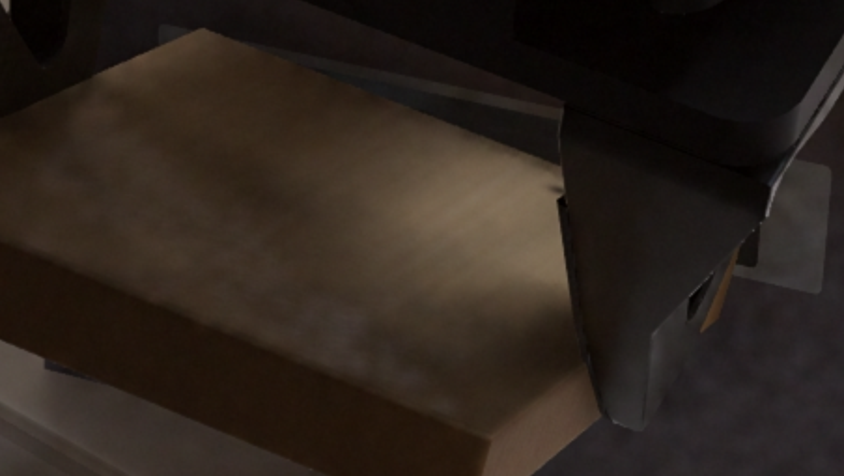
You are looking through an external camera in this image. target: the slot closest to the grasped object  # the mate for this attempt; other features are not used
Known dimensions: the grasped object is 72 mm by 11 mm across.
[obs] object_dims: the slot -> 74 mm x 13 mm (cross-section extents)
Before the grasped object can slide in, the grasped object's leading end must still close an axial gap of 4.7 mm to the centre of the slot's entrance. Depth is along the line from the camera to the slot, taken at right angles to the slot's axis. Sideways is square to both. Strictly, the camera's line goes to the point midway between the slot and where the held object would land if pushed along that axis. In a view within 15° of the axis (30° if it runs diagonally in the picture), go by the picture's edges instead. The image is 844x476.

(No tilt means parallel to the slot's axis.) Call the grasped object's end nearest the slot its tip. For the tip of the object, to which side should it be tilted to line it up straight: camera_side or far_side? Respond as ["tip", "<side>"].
["tip", "camera_side"]

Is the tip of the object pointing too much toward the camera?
No

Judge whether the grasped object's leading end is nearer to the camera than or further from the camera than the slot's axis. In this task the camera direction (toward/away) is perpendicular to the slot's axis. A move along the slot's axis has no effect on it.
further

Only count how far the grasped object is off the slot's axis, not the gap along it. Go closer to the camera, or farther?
Closer.

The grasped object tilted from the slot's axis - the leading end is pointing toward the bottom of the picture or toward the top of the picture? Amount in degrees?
0 degrees

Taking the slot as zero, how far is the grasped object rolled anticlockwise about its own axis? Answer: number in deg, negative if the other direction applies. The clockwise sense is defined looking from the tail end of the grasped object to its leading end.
-11

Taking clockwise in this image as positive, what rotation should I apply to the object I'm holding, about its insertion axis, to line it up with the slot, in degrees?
-11°

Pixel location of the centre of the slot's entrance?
(478, 154)

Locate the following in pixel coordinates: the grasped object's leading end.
(456, 170)

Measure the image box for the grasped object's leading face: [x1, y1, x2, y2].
[181, 25, 745, 320]

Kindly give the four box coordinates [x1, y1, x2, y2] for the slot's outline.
[213, 46, 765, 268]

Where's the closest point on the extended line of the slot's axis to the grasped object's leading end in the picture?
(460, 165)

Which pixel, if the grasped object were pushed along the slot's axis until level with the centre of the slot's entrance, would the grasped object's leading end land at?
(474, 159)
